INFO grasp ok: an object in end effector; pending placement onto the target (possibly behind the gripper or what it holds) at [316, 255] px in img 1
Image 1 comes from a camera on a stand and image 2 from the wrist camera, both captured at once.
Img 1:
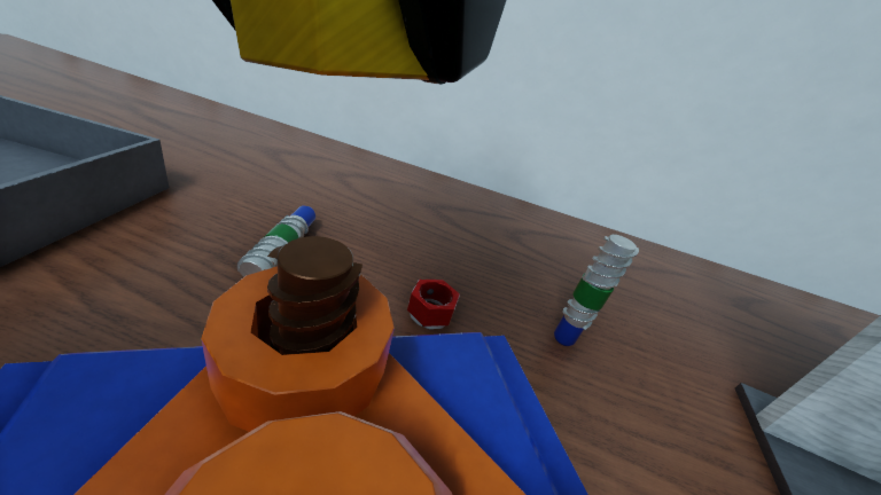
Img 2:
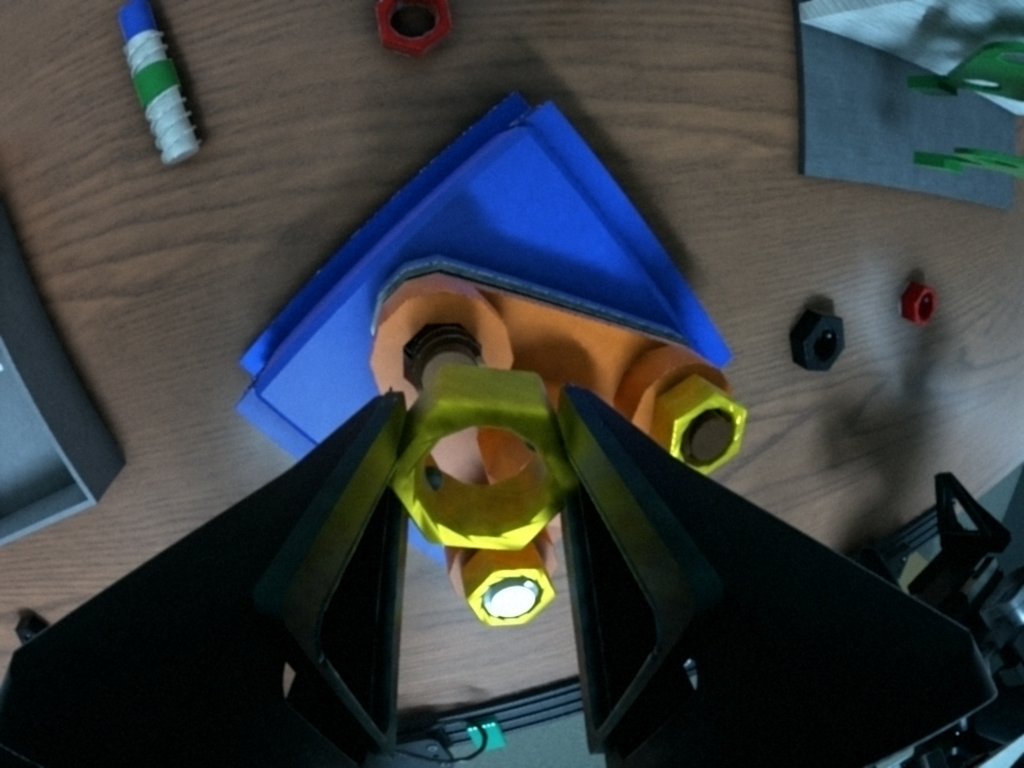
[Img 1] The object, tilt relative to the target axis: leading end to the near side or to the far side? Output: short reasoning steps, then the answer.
If it were straight, the object would be seen about 82° from end-on
It's seen about 86° from end-on
Its rear end leans 86 - 82 = 4° to the far side, so its leading end points to the near side
Final answer: Near side

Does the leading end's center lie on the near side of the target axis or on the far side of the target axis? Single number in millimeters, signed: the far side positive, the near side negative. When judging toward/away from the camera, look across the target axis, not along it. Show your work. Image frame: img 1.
Img 1: leading end at x=353, y=67, target at x=316, y=255
Img 2: leading end at x=482, y=437, target at x=451, y=379
Let g be the gap along the axis, d the offset away from img 1's camera, and s the offset to the right in img 1
s ≈ 4.2 mm
In img 1 it looks 32.3 mm out along the axis: 0.81 g + 0.59 d - 0.02 s = 32.3
In img 2 it looks 12.3 mm out along the axis: 0.4 g - 0.82 d - 0.41 s = 12.3
Solving: g = 38.7 mm, d = 1.8 mm
Final answer: 1.8

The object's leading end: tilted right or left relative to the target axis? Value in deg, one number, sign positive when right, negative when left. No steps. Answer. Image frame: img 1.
8
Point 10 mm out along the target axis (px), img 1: x=318, y=216
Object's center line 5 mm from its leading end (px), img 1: x=352, y=33
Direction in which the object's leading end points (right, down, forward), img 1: [-0.09, 0.86, 0.50]
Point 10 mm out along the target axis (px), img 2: x=455, y=395
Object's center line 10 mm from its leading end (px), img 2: x=482, y=465
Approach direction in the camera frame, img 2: [-0.21, -0.39, 0.90]
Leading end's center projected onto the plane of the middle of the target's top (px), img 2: x=458, y=365
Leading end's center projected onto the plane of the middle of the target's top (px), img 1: x=336, y=252

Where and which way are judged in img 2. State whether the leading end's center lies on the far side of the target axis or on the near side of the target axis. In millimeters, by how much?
3.3 mm to the near side

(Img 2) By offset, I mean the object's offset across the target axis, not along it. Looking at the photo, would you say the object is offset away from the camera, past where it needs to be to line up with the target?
No
